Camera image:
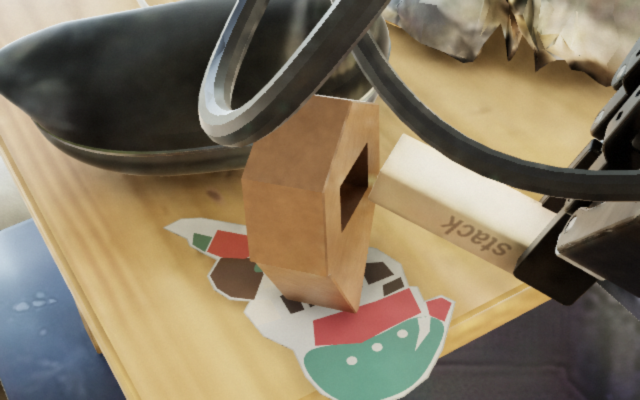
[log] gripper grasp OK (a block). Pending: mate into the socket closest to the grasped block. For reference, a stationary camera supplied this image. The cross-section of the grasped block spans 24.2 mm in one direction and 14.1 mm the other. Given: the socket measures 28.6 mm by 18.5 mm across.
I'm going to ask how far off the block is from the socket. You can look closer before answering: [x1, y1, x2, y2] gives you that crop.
[320, 20, 600, 300]
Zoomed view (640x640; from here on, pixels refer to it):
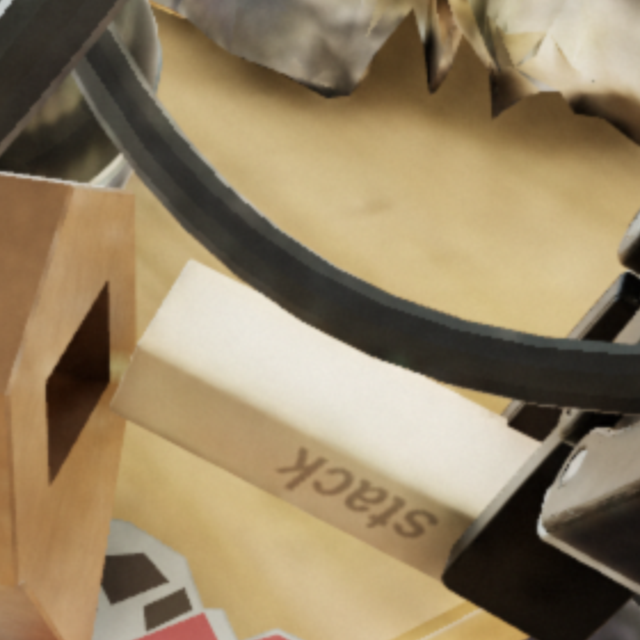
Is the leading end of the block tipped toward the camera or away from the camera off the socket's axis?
Toward
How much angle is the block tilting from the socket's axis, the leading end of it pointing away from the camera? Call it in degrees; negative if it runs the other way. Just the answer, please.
-11
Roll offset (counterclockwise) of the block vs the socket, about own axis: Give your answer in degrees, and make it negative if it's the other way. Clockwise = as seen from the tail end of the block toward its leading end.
+3
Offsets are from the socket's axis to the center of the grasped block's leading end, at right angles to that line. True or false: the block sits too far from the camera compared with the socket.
True
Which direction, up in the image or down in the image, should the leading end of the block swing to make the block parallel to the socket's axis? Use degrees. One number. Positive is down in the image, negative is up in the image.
+18
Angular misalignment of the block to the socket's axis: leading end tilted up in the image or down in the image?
Up
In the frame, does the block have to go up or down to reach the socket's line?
It has to go down in the frame.
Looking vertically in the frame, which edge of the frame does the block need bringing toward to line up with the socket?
The bottom edge
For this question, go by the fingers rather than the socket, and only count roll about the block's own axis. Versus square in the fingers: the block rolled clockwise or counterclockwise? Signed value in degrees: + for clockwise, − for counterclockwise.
+6
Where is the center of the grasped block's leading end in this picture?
(149, 333)
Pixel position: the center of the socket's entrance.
(79, 381)
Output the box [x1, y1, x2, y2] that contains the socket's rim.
[45, 277, 110, 489]
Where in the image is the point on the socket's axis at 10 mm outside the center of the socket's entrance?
(145, 392)
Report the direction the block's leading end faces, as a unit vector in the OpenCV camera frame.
[-0.88, -0.46, 0.10]
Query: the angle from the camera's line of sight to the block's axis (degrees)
87
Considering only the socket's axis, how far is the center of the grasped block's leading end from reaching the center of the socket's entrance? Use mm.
6.0 mm
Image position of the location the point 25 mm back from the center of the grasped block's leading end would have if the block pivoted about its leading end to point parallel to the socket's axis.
(313, 359)
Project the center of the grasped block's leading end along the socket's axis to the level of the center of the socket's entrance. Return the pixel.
(110, 326)
